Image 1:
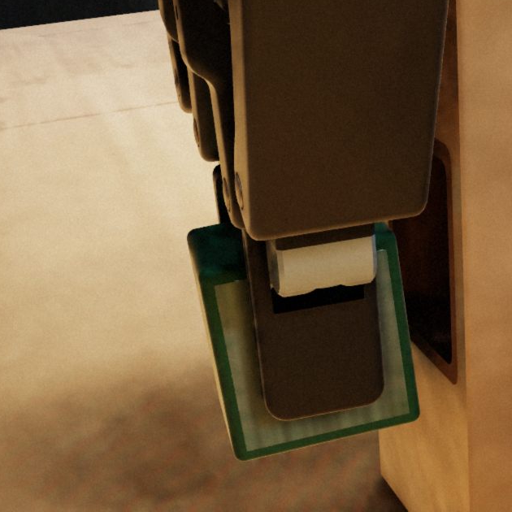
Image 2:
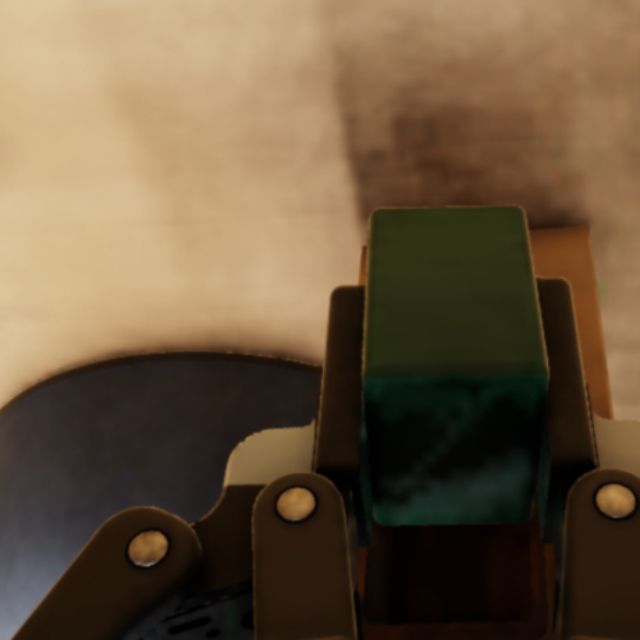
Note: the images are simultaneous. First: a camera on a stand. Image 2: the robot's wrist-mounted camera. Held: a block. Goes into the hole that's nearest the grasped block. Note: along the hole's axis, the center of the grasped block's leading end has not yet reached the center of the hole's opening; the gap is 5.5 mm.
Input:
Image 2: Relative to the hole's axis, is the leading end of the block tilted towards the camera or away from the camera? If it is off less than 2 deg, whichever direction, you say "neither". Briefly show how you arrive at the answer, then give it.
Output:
Leading end at [449, 435]
30 mm back along its center line: [450, 309]
If it were straight, that would be at [424, 321]
The difference has a component of 6.8 px away from the camera
At about 4.78 px/mm, that's 6.8 / 4.78 = 1.4 mm
Its rear end leans asin(1.4 / 30) = 3° that way, so its leading end points towards the camera
=> Towards
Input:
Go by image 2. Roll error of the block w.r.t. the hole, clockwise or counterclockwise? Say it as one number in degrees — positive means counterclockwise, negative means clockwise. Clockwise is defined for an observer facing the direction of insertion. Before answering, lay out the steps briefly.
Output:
Across its leading end, its midline runs from [376, 436] to [522, 434]
Matched to the hole, that would run from [376, 433] to [522, 436]
So it's rolled about 3° counterclockwise
=> 3
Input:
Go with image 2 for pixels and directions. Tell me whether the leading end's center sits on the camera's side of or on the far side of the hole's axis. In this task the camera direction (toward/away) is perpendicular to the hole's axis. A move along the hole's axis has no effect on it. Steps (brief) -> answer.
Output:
Image 2: leading end at [449, 435], hole at [447, 511]
Image 1: leading end at [393, 304], hole at [419, 243]
Let g be the gap along the axis, d the offset away from image 2's camera, and s the offset to the right in image 2
s ≈ 3.2 mm
In image 2 it looks 12.7 mm out along the axis: 0.53 g + 0.85 d - 0.02 s = 12.7
In image 1 it looks 7.2 mm out along the axis: 0.94 g + 0.08 d + 0.34 s = 7.2
Solving: g = 5.5 mm, d = 11.6 mm
=> Far side
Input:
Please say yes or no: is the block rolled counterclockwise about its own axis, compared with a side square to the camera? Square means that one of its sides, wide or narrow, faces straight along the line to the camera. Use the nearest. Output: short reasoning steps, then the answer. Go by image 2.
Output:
Across its leading end, its midline runs from [376, 436] to [522, 434]
Square to the camera, that would run from [376, 433] to [522, 436]
So it's rolled about 2° counterclockwise
=> Yes
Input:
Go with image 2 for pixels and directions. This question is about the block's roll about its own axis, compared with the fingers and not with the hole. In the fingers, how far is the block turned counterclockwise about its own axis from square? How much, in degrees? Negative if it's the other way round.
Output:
1
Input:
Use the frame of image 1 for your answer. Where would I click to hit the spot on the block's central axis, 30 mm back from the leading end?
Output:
[241, 338]
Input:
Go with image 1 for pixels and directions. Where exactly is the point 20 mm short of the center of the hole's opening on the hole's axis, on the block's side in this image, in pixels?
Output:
[319, 263]
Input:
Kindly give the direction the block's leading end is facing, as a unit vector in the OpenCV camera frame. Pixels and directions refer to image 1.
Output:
[0.97, -0.21, 0.14]
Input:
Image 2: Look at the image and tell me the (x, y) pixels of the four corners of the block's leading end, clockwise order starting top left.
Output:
[378, 356], [513, 354], [532, 527], [374, 529]
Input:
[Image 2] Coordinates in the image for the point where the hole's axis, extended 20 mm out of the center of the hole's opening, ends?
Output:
[431, 444]
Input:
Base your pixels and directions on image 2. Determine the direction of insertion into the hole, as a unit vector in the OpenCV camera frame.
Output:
[0.17, 0.66, 0.73]
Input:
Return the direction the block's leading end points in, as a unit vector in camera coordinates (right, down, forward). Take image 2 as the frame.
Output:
[0.03, 0.72, 0.70]
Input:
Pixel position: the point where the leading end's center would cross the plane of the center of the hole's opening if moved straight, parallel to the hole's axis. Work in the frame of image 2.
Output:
[453, 452]
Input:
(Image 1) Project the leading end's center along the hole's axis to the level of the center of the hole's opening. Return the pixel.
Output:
[420, 298]
